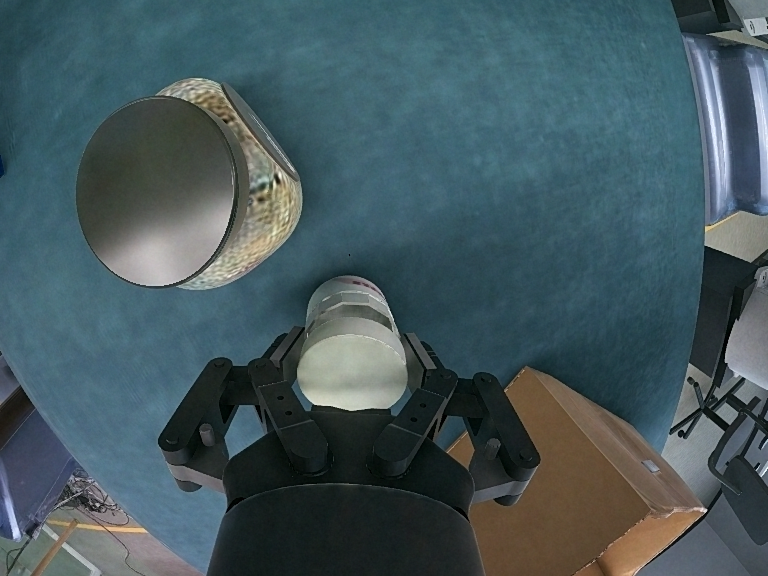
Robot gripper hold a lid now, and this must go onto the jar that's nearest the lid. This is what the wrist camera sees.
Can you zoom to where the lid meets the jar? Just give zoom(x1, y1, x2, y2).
zoom(230, 240, 410, 420)
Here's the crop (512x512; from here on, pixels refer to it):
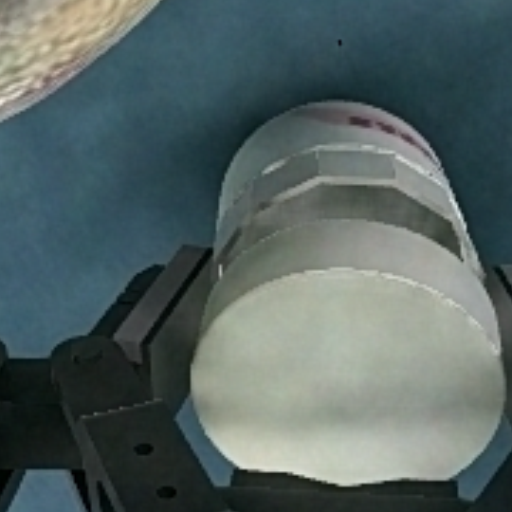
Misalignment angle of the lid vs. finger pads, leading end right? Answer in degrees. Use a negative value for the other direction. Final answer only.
0
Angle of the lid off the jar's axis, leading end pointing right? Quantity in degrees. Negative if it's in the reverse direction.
7
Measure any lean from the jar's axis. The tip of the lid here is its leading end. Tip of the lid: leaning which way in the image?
Right
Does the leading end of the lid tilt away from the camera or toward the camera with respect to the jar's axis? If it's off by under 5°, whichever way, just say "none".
Toward
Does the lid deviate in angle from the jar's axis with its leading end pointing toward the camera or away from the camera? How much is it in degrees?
7° toward
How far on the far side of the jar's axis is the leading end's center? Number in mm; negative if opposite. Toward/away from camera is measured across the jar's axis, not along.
4.3
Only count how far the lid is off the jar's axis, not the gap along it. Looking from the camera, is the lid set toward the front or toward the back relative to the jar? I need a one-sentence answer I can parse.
It is set toward the back.
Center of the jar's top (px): [347, 302]
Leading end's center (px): [350, 342]
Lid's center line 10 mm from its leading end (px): [348, 378]
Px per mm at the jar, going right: 5.4
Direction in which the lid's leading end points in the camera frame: [-0.04, -0.46, 0.89]
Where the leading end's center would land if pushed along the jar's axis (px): [347, 323]
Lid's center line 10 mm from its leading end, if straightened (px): [354, 371]
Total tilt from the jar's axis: 10°
